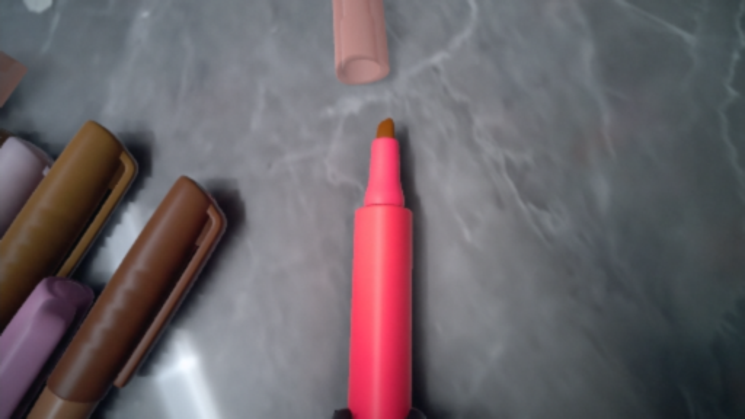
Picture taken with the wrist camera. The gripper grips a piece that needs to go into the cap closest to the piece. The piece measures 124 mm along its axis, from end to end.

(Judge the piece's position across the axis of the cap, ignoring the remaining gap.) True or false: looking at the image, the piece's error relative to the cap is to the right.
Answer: True

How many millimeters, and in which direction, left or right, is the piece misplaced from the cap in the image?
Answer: 6.4 mm, right

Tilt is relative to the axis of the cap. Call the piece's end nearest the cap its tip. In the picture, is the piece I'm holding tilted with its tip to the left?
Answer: No

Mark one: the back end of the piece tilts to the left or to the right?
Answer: left

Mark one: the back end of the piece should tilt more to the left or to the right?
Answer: right
